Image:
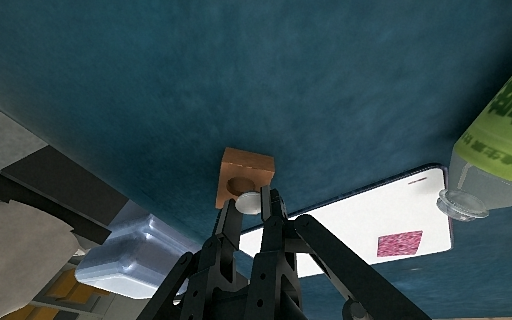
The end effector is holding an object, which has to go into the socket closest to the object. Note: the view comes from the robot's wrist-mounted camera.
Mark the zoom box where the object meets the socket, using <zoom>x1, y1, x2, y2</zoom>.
<zoom>220, 130, 320, 230</zoom>
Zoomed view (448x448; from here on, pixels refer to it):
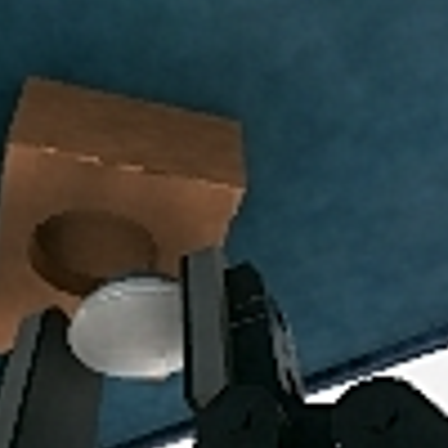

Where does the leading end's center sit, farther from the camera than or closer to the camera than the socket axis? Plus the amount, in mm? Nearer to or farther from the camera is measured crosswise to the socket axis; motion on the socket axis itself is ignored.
5.5 mm closer

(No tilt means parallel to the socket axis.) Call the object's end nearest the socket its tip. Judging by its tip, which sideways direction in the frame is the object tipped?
Left

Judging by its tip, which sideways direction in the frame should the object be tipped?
Right

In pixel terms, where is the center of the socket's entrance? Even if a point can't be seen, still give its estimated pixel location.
(93, 257)

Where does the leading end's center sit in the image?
(139, 300)

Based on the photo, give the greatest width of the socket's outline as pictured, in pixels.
133

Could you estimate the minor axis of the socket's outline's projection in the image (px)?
89

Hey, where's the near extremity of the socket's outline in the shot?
(97, 209)

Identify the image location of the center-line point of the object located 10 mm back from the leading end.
(142, 342)

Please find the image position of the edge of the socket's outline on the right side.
(159, 264)

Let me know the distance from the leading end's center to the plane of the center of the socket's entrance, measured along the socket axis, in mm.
15.0

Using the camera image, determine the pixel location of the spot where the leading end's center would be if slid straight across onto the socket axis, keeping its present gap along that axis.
(85, 311)

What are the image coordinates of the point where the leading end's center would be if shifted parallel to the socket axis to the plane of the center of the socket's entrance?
(144, 245)

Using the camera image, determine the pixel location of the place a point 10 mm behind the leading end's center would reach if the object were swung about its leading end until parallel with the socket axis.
(136, 341)

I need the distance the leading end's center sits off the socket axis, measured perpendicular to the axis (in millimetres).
12.1
